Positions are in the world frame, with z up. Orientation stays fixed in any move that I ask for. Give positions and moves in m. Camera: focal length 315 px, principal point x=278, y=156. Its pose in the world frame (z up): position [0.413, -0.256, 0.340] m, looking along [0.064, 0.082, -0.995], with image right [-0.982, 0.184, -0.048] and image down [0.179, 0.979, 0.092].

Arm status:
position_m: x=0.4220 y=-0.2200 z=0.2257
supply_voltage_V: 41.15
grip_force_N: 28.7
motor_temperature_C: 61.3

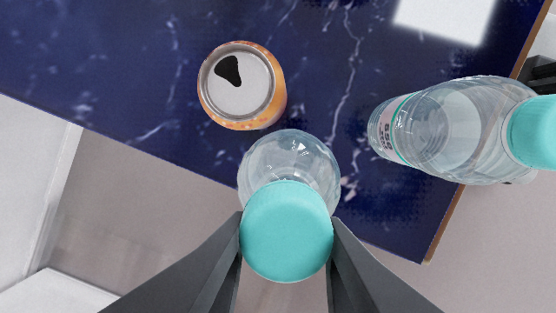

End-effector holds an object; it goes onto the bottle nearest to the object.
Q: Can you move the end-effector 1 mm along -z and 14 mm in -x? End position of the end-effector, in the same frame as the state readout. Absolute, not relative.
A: x=0.4080 y=-0.2200 z=0.2247
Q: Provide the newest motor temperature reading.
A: 61.3 C
